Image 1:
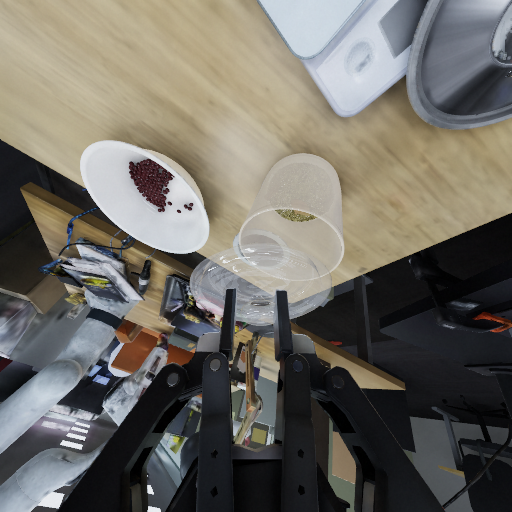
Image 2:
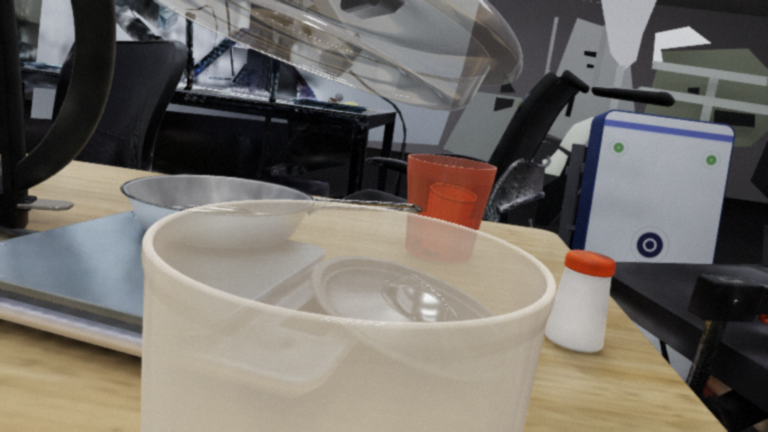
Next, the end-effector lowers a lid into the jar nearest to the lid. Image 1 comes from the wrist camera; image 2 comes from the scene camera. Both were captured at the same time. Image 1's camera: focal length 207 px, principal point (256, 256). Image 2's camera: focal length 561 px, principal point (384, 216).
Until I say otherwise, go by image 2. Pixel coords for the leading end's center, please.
(295, 50)
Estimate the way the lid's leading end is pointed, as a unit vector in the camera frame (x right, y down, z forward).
[-0.34, 0.93, 0.10]
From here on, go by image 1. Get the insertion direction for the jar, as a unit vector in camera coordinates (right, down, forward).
[0.25, -0.74, 0.62]
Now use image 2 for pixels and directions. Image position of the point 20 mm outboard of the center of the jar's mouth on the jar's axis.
(366, 155)
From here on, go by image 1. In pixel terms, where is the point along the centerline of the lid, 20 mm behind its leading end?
(260, 304)
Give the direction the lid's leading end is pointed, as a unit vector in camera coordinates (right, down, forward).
[0.00, -0.77, 0.64]
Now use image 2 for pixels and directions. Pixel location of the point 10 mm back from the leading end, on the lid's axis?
(311, 4)
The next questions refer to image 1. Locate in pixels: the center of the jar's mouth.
(288, 250)
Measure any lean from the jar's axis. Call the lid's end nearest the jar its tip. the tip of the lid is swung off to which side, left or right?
left
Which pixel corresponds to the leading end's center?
(260, 278)
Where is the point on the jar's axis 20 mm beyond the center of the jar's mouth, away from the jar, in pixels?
(284, 269)
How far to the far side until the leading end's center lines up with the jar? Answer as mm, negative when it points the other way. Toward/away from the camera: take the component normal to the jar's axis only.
+9
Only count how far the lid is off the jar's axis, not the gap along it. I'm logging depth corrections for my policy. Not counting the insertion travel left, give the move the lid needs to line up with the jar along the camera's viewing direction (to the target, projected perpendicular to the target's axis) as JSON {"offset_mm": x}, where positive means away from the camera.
{"offset_mm": 9}
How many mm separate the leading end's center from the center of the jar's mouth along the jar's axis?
40 mm
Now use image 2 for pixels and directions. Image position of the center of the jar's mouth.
(355, 243)
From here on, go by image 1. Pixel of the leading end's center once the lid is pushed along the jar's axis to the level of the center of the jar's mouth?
(271, 239)
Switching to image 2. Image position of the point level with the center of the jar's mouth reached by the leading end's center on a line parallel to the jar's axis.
(279, 230)
